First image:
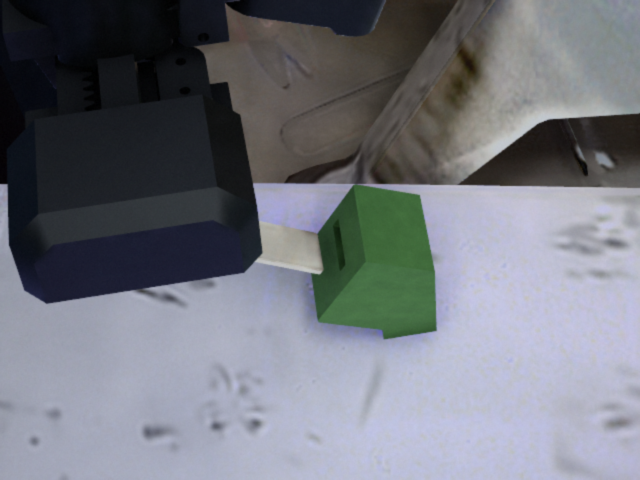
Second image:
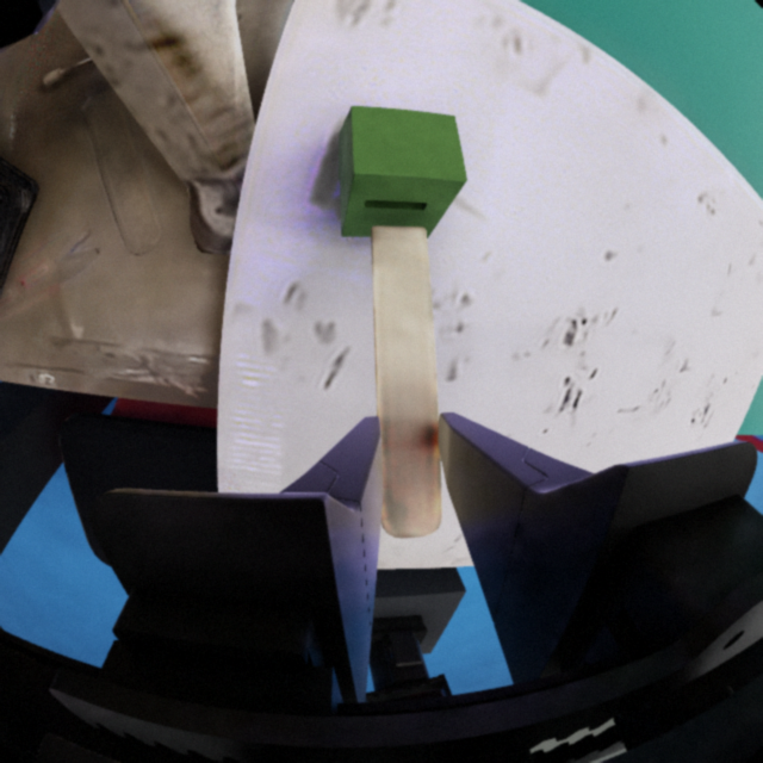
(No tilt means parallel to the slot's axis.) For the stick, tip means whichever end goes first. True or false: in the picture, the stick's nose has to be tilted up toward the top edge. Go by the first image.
True

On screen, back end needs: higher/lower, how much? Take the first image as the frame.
Lower, 3.0°

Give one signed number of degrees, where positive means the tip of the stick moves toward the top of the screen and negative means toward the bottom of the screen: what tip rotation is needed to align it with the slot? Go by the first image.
3.0

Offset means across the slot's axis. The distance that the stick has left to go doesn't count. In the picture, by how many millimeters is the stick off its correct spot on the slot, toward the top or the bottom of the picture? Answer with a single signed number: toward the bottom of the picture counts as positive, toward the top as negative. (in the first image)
+4.2 mm

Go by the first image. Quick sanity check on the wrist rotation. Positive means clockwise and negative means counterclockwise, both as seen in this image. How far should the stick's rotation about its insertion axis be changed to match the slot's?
4.9°

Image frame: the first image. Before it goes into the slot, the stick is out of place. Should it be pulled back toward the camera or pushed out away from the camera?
Pulled back

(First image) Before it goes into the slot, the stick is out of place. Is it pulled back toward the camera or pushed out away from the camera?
Pushed out
